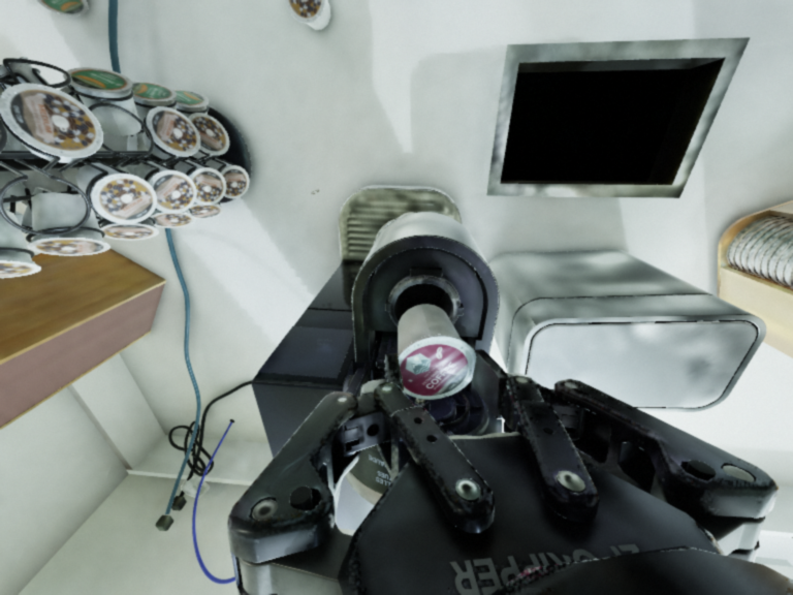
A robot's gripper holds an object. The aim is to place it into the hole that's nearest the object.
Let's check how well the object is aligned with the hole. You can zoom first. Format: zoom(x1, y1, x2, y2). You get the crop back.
zoom(360, 240, 510, 390)
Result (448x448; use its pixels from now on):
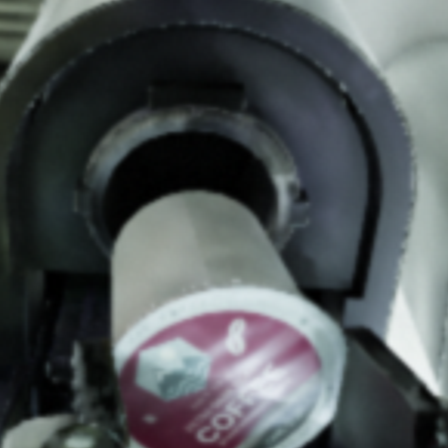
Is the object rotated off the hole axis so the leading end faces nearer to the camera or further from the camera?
Nearer
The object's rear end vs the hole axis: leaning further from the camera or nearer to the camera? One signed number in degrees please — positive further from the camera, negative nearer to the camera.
3
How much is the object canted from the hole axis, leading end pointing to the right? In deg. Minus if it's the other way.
-9
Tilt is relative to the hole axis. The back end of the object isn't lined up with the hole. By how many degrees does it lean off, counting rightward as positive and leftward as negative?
+9°
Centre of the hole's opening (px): [189, 209]
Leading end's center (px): [188, 255]
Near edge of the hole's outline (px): [190, 129]
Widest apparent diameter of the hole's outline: 174 px
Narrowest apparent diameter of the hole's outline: 148 px
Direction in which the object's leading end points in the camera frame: [-0.08, -0.50, 0.86]
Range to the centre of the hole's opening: 22.3 cm
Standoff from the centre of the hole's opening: 23 mm
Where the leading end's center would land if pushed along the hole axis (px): [189, 208]
